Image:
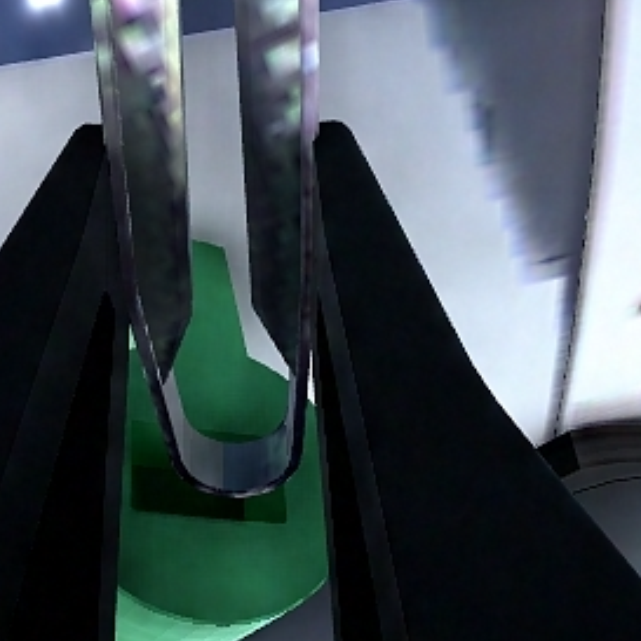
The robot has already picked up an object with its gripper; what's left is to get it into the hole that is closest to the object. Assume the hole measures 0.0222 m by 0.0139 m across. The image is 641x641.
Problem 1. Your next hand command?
Swing the object's back end 22 deg right and 12 deg down in the image, pivoting on its leading end. Twist it 4 deg counterclockwise, as seen from its back end. Move the object 5 mm up in the image. Then push it straight in.

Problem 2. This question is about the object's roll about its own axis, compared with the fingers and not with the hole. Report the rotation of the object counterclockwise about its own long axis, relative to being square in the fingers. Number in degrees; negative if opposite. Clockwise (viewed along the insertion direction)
1
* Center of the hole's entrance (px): [209, 473]
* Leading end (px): [238, 473]
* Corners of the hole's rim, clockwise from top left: [131, 419], [279, 437], [287, 523], [130, 509]
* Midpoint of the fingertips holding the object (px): [214, 160]
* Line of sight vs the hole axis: 31 deg
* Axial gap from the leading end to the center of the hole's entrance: 12 mm
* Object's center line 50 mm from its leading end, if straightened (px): [444, 239]
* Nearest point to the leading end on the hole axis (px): [239, 439]
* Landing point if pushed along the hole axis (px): [207, 505]
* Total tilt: 26 deg
